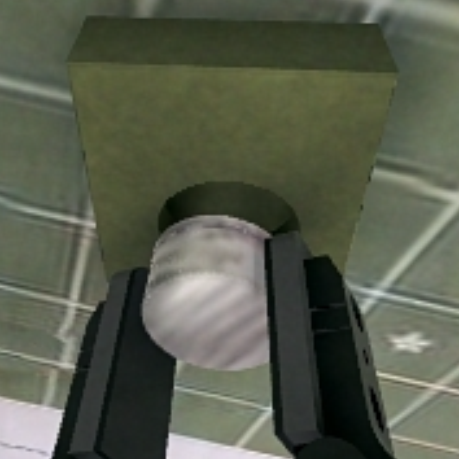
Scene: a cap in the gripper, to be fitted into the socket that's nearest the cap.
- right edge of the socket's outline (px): (299, 233)
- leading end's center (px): (219, 264)
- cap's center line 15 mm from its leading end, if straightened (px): (217, 328)
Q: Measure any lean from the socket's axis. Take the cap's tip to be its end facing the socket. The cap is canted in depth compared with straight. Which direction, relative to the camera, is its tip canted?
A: Away from the camera
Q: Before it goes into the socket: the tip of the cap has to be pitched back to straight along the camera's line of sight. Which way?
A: Toward the lens
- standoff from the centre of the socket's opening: 9.8 mm
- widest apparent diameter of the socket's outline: 143 px
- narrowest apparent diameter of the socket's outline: 89 px
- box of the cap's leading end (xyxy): [153, 214, 288, 308]
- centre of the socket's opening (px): (227, 229)
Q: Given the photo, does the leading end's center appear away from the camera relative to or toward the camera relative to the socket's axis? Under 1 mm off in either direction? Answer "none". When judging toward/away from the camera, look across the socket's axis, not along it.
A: none
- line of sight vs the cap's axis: 50°
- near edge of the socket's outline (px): (229, 181)
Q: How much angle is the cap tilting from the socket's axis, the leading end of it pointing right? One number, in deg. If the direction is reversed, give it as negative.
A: 3
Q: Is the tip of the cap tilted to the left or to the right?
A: The tip is tilted to the right.
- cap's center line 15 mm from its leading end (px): (214, 323)
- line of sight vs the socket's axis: 53°
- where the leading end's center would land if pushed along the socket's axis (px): (221, 228)
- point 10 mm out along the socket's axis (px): (227, 265)
